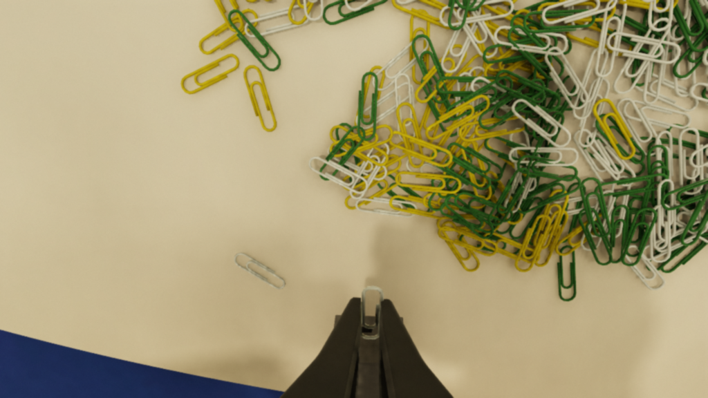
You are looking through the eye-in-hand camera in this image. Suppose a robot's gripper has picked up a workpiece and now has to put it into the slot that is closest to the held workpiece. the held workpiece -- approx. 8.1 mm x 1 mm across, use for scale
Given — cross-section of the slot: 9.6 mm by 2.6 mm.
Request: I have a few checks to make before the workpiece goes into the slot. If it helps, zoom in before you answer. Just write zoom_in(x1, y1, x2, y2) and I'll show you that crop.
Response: zoom_in(300, 240, 450, 390)
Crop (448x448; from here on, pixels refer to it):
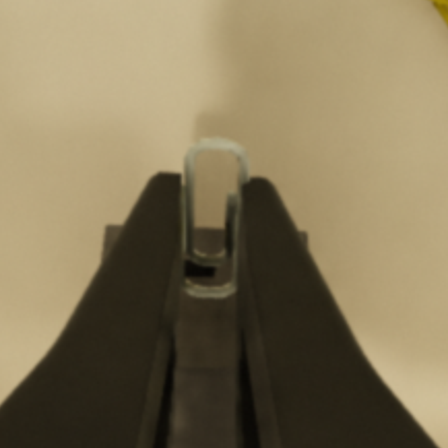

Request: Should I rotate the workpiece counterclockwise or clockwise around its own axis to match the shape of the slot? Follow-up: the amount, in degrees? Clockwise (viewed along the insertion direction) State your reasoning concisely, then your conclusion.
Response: Across its leading end, its midline runs from [183, 294] to [231, 297]
Matched to the slot, that would run from [183, 295] to [231, 297]
So it's rolled about 2° clockwise
So: Counterclockwise, 2°

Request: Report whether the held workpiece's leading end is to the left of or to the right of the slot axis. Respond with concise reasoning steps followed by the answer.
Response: Leading end at [207, 296], slot at [178, 267]
Gap along the axis ≈ 3.3 mm
Pushed straight in, it lands at [207, 313]
Its miss has a component of 29.1 px right
Scale that way ≈ 7.99 px/mm
Offset = 29.1 / 7.99 = 3.6 mm
So: Right

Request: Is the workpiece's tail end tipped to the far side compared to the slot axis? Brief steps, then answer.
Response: If it were straight, the workpiece would be seen about 36° from end-on
It's seen about 30° from end-on
Its tail end leans 36 - 30 = 6° to the near side, so its leading end points to the far side
So: No

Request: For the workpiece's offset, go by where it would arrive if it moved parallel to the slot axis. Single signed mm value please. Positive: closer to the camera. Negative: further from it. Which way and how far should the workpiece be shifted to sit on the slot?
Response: -6.4

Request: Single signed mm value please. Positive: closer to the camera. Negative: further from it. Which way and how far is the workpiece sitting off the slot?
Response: 6.4
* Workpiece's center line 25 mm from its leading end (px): [211, 165]
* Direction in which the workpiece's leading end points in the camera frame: [0.01, 0.81, 0.59]
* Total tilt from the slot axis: 6°
